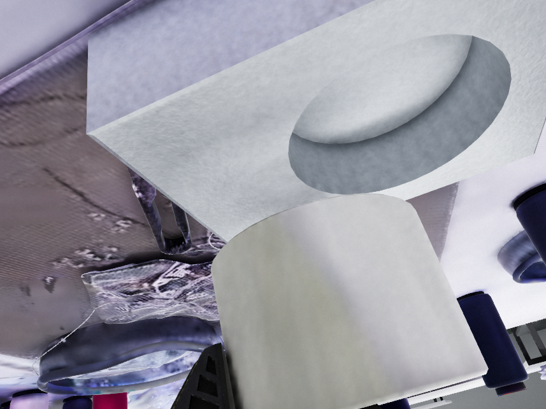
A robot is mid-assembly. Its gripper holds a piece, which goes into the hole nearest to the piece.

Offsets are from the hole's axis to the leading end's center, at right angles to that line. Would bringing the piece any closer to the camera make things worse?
No
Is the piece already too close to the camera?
No
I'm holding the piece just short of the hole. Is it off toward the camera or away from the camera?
It's off away from the camera.
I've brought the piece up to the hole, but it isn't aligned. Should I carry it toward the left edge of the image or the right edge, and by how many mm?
The right edge, 36 mm
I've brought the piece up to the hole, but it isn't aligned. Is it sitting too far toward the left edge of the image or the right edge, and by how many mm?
The left edge, 36 mm
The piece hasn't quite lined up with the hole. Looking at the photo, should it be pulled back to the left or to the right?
It should be pulled back to the right.
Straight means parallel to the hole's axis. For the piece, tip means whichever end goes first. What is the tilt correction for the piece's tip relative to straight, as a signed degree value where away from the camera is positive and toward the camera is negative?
+2°
